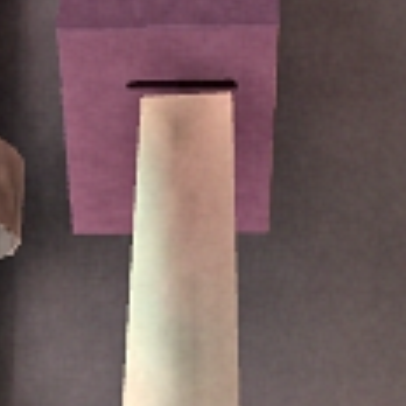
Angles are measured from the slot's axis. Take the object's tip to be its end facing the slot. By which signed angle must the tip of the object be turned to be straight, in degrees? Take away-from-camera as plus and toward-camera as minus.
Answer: +5°
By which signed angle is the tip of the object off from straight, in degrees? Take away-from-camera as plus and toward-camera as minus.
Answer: -5°
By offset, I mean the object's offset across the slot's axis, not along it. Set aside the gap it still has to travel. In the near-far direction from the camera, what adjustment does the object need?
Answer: Move it farther from the camera.
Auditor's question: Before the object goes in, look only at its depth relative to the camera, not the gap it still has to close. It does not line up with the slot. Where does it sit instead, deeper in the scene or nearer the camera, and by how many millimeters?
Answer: Nearer the camera, 2 mm
